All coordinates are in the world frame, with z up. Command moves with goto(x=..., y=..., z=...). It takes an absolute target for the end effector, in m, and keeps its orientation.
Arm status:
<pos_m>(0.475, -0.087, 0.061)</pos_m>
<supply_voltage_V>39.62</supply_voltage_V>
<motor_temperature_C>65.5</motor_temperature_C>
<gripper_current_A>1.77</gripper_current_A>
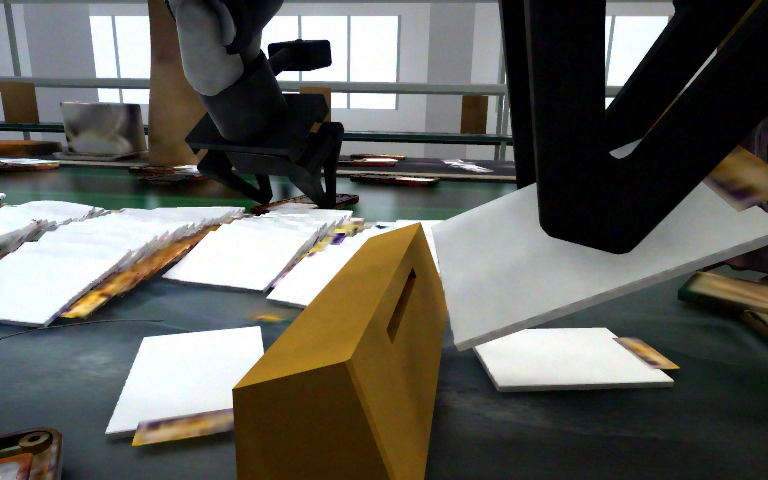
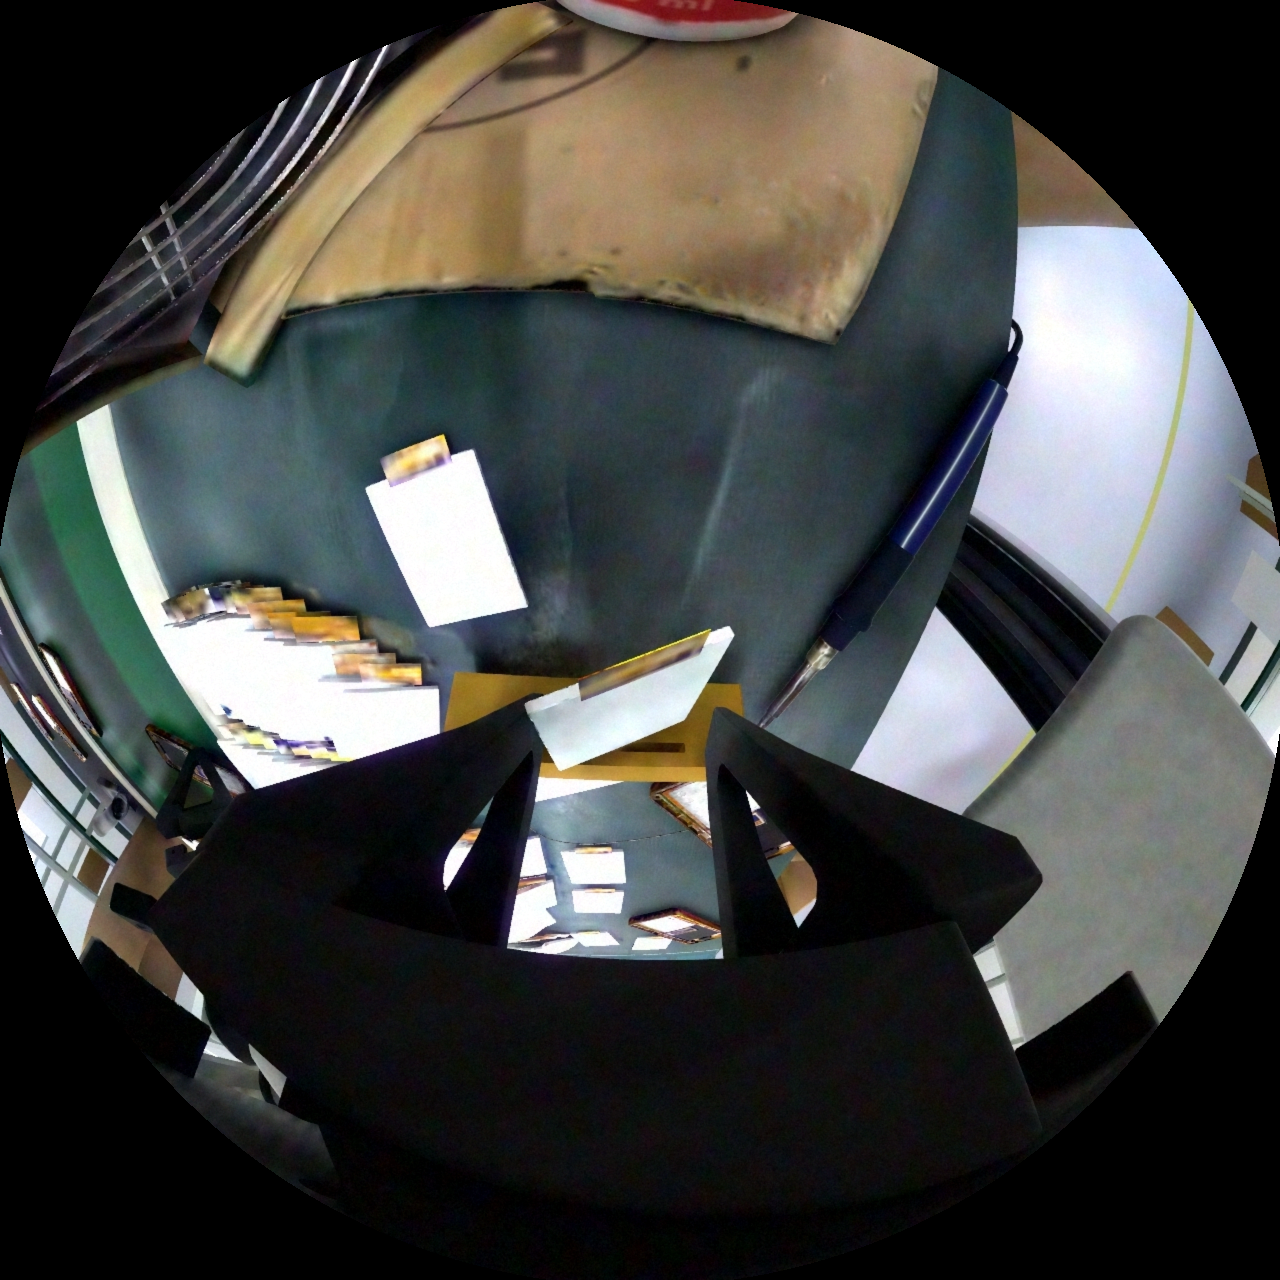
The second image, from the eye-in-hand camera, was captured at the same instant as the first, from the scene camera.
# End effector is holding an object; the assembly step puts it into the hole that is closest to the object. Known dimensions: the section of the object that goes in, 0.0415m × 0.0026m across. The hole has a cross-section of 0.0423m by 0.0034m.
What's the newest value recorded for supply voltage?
39.62 V
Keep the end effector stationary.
goto(x=0.475, y=-0.087, z=0.061)
